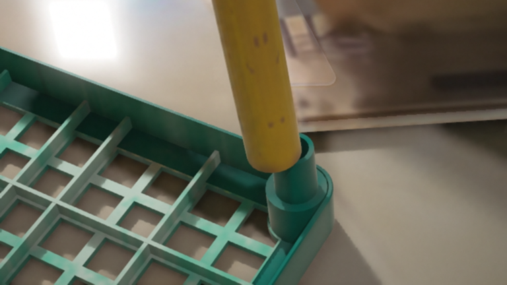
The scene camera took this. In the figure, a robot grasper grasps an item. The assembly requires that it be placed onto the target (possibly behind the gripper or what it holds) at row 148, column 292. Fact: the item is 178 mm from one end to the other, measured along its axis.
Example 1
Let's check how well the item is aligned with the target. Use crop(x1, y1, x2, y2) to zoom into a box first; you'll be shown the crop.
crop(150, 30, 340, 220)
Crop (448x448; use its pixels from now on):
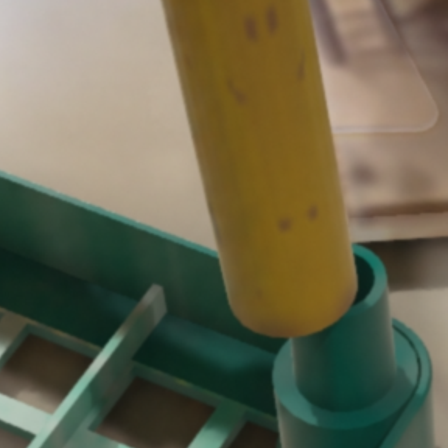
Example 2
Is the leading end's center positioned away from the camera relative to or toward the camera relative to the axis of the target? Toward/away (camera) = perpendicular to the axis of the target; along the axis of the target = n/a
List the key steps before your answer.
Leading end at (293, 289), target at (335, 280)
Gap along the axis ≈ 3.1 mm
Pushed straight on, it lands at (294, 303)
Its miss has a component of 18.4 px toward the camera
Scale that way ≈ 4.95 px/mm
Offset = 18.4 / 4.95 = 3.7 mm
=> toward
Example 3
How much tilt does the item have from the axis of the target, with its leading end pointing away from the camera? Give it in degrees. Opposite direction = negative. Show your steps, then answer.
If it were straight, the item would be seen about 41° from end-on
It's seen about 44° from end-on
Its tail end leans 44 - 41 = 3° away from the camera, so its leading end points toward the camera
=> -3
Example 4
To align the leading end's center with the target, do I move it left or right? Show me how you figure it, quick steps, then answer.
Leading end at (293, 289), target at (335, 280)
Gap along the axis ≈ 3.1 mm
Pushed straight on, it lands at (294, 303)
Its miss has a component of 43.1 px left
Scale that way ≈ 6.6 px/mm
Offset = 43.1 / 6.6 = 6.5 mm
=> right
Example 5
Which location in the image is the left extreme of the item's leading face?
(228, 299)
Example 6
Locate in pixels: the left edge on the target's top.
(284, 285)
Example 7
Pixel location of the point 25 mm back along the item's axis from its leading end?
(269, 170)
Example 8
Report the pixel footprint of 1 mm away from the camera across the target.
4.9
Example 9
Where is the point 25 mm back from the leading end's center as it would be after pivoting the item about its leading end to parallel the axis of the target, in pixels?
(278, 174)
